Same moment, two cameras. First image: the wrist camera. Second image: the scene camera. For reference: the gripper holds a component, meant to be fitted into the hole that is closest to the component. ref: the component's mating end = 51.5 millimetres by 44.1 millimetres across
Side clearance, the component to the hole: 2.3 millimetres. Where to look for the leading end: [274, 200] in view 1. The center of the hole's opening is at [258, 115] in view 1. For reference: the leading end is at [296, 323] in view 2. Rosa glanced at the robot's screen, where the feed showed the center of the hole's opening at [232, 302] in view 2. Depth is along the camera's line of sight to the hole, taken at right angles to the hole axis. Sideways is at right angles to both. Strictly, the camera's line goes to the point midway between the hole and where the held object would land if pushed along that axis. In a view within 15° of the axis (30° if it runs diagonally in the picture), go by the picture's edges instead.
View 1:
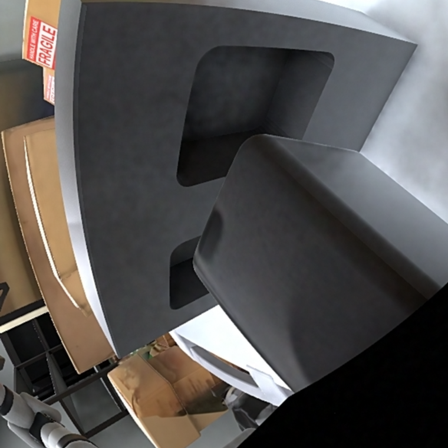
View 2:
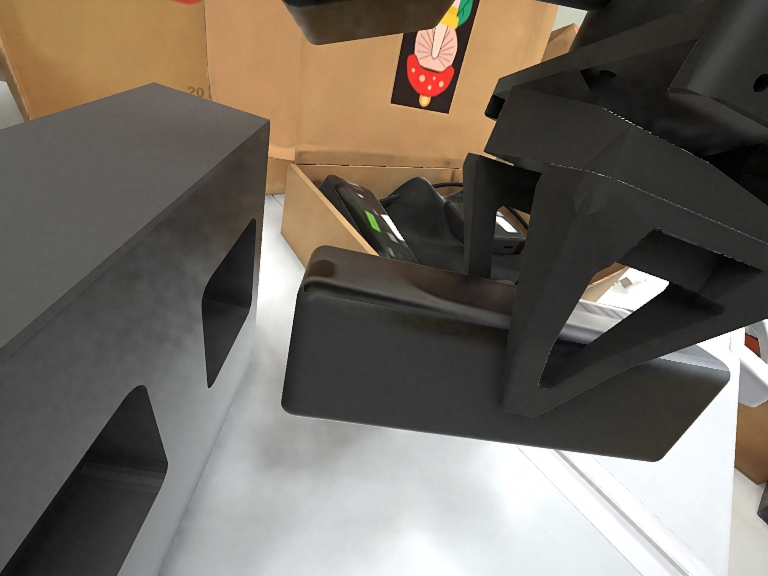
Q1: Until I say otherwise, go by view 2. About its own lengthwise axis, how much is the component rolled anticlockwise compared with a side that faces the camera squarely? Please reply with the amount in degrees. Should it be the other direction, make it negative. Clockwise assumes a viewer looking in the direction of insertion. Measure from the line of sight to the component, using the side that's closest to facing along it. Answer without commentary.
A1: 33

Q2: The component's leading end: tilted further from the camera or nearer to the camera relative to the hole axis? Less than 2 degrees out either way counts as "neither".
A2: neither

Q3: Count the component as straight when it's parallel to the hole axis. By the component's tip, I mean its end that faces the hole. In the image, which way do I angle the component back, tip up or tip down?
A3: Tip up

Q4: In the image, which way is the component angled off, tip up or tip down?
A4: Tip down

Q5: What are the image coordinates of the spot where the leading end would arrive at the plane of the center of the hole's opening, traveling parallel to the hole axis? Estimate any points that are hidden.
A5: [219, 305]

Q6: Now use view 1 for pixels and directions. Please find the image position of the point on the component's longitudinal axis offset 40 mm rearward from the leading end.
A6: [372, 294]

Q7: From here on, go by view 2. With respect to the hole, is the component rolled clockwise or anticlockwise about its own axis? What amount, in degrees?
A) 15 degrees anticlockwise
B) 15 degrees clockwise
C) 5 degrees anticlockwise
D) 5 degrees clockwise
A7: B

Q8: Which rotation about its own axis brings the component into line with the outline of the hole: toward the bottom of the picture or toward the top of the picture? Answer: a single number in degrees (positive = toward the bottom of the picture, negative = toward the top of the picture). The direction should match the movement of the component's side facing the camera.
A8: 15

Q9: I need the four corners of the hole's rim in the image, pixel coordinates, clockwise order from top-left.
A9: [257, 211], [251, 308], [208, 394], [200, 291]

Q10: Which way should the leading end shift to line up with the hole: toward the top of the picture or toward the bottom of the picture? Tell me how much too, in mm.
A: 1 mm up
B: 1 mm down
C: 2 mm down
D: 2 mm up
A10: D

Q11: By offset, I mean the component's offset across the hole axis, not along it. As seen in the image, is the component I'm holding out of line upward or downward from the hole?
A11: downward

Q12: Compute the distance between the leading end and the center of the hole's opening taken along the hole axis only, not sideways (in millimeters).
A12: 27 mm

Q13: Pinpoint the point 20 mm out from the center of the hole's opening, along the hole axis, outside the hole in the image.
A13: [283, 314]

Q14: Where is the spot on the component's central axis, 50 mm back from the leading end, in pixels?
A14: [427, 344]

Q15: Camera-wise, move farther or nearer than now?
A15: Farther

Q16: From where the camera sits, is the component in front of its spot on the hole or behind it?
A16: in front

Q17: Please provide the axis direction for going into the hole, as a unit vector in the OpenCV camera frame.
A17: [-0.96, -0.25, -0.15]

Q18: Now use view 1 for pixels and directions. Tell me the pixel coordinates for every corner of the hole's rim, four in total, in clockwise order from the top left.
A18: [202, 45], [339, 53], [294, 158], [174, 191]

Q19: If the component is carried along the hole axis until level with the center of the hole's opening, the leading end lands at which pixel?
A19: [226, 148]
